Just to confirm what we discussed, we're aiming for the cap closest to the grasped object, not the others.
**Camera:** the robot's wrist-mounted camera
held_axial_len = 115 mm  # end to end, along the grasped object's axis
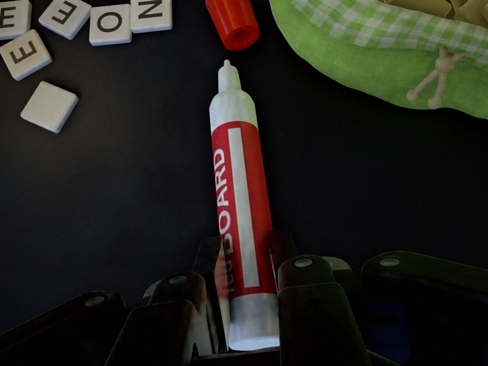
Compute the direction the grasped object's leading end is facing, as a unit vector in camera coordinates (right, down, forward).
[-0.10, -0.87, 0.49]
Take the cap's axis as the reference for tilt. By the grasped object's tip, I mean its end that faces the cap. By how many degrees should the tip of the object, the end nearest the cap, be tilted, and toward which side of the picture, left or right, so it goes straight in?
10° to the left
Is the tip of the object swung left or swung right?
It's swung right.
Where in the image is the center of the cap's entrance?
(241,38)
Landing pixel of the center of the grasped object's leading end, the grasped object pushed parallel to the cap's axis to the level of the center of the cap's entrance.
(221,47)
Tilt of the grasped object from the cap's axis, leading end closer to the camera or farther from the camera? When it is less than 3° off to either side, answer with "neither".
Farther
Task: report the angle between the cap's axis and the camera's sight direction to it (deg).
56
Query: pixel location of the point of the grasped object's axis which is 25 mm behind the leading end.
(232,107)
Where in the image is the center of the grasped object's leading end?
(226,60)
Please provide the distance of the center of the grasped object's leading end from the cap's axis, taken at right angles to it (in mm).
9
